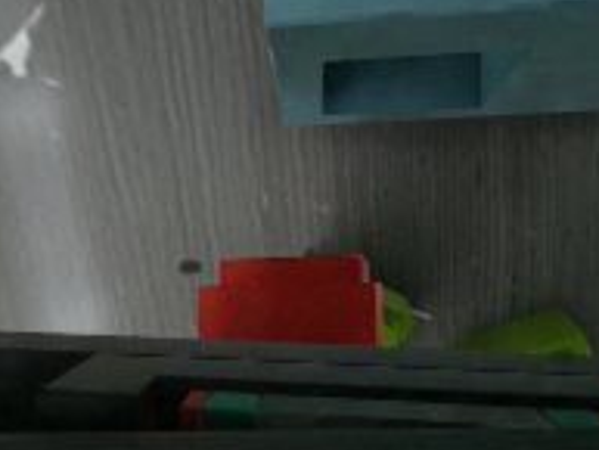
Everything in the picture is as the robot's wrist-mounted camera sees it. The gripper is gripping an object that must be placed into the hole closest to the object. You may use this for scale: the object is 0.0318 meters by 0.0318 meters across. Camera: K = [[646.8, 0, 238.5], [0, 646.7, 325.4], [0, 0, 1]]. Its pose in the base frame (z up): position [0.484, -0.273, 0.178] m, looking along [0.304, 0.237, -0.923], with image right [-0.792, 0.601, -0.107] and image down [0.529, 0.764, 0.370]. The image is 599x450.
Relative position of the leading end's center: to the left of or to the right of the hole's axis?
Left
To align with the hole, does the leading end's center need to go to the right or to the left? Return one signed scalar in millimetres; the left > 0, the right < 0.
-22.5
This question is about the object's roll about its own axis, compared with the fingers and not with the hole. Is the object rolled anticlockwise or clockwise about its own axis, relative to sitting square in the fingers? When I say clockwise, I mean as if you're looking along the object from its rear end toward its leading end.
Anticlockwise
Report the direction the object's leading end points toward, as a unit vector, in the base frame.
[-0.52, -0.79, -0.32]
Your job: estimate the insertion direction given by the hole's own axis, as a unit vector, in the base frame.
[-0.53, -0.79, -0.32]
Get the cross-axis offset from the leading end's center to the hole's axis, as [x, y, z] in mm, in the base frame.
[-18.6, 12.8, -0.8]
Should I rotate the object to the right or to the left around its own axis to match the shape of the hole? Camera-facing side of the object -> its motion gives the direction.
Right
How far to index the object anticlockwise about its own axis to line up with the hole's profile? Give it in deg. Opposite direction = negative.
-8
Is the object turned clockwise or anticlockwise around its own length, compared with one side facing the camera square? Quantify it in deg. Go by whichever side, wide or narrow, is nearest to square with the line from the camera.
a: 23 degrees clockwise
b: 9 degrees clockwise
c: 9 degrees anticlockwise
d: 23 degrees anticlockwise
c
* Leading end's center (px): (297, 259)
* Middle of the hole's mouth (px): (411, 87)
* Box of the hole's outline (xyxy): [321, 48, 533, 115]
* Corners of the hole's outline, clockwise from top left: (323, 61), (533, 48), (481, 107), (321, 115)
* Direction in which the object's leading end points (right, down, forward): [-0.03, -1.00, -0.05]
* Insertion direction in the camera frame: [-0.02, -1.00, -0.05]
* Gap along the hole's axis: 32.7 mm
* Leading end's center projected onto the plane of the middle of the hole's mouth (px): (294, 92)
